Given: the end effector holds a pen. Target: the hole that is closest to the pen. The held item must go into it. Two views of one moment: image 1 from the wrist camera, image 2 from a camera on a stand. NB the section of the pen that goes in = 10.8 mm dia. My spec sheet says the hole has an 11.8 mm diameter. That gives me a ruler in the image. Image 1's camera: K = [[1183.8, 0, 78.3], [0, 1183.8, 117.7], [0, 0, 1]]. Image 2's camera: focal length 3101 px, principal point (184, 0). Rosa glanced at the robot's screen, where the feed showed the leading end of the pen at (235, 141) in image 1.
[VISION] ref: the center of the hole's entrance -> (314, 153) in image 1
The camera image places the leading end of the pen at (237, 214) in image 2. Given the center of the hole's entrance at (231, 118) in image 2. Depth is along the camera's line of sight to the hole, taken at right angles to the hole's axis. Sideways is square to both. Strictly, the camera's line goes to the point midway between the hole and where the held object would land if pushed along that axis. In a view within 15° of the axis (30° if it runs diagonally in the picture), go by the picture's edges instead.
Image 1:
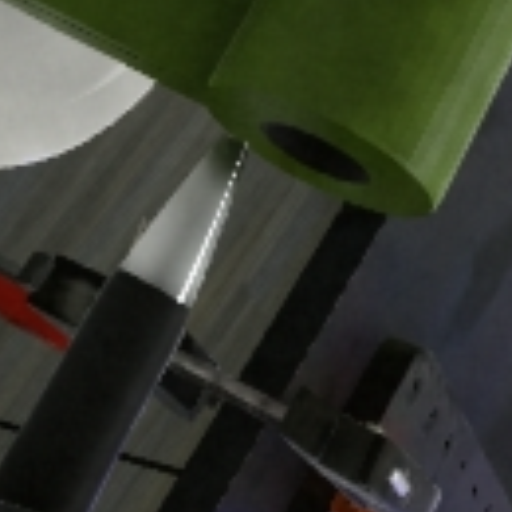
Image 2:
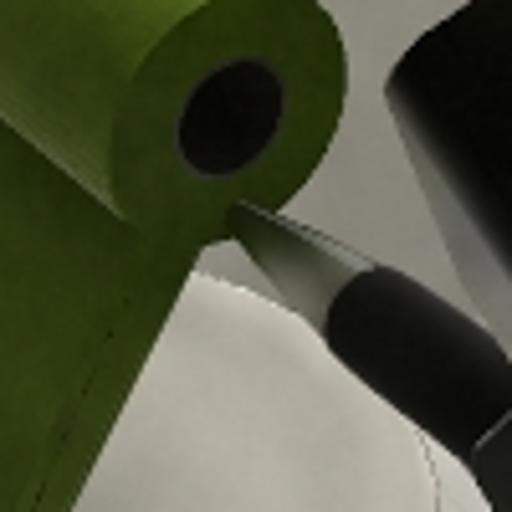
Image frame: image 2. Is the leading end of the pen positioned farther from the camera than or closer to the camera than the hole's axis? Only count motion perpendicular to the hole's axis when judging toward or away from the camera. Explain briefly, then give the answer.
Image 2: leading end at (237, 214), hole at (231, 118)
Image 1: leading end at (235, 141), hole at (314, 153)
Let g be the gap along the axis, d the offset away from image 2's camera, and s the offset downward in image 2
s ≈ 6.9 mm
In image 2 it looks 6.0 mm out along the axis: 0.7 g + 0.71 d - 0.01 s = 6.0
In image 1 it looks 3.0 mm out along the axis: 0.96 g + 0.26 d - 0.06 s = 3.0
Solving: g = 1.7 mm, d = 6.9 mm
=> farther
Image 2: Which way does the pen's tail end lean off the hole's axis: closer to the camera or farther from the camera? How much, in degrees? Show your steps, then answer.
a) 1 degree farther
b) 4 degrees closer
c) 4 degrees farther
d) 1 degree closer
If it were straight, the pen would be seen about 46° from end-on
It's seen about 50° from end-on
Its tail end leans 50 - 46 = 4° farther from the camera, so its leading end points closer to the camera
=> c
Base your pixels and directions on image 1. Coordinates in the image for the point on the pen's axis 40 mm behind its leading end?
(60, 457)
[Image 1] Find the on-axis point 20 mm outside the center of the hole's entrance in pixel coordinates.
(226, 314)
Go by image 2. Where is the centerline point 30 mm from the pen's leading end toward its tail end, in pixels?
(441, 370)
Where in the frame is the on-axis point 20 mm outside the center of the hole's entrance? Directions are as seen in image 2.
(356, 212)
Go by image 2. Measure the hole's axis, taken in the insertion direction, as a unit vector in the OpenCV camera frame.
[-0.55, -0.40, 0.73]
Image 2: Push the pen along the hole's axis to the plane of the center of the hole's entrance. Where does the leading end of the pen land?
(226, 206)
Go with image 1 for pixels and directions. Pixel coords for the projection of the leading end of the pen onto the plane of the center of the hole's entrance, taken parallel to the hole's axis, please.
(242, 128)
